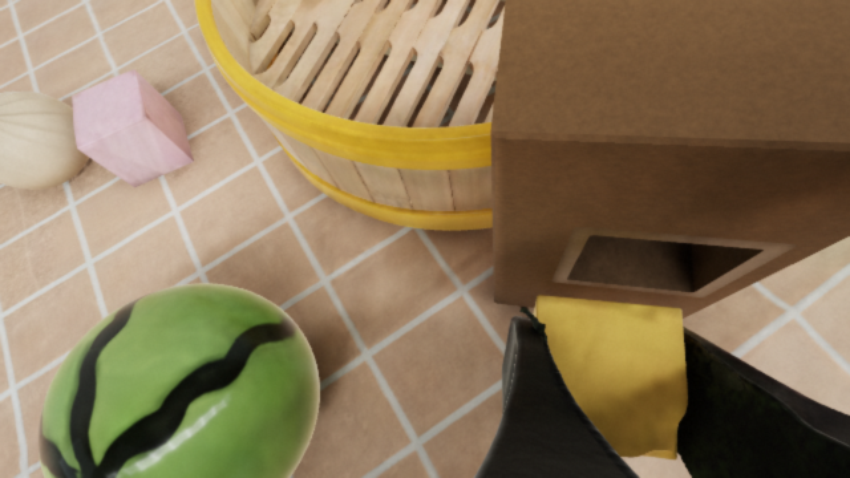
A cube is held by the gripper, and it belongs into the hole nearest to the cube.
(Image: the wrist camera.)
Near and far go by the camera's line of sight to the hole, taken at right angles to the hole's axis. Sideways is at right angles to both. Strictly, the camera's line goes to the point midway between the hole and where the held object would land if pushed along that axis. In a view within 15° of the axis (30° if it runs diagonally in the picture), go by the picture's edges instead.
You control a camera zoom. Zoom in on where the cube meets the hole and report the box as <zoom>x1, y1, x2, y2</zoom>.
<zoom>400, 38, 840, 478</zoom>
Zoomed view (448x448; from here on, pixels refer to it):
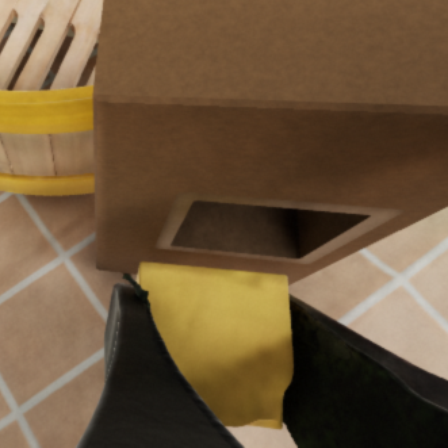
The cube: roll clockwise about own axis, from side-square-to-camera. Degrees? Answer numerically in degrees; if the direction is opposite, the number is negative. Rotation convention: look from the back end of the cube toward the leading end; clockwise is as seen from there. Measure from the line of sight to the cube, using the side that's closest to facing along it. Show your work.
Across its leading end, its midline runs from [137, 272] to [266, 284]
Square to the camera, that would run from [137, 273] to [268, 283]
So it's rolled about 9° clockwise
So: 9
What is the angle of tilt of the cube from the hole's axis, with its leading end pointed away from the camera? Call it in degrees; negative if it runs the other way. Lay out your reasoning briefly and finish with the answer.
If it were straight, the cube would be seen about 77° from end-on
It's seen about 80° from end-on
Its back end leans 80 - 77 = 3° away from the camera, so its leading end points toward the camera
So: -3
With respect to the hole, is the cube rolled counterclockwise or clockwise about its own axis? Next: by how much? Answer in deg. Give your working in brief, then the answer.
Across its leading end, its midline runs from [137, 272] to [266, 284]
Matched to the hole, that would run from [137, 271] to [265, 284]
So it's rolled about 2° counterclockwise
So: 2 degrees counterclockwise
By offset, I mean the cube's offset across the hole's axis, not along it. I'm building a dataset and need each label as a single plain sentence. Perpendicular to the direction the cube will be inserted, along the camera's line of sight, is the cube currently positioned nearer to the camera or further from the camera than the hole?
It is positioned further from the camera.
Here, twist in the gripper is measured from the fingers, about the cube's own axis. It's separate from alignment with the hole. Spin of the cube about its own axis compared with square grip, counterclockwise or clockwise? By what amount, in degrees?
13 degrees counterclockwise
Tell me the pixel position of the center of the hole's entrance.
[253, 233]
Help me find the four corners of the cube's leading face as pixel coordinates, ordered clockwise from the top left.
[139, 260], [289, 274], [248, 292], [135, 281]
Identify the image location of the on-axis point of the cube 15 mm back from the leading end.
[198, 333]
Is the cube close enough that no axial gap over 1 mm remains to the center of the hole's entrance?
no
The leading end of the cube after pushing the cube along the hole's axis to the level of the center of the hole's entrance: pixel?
[199, 241]
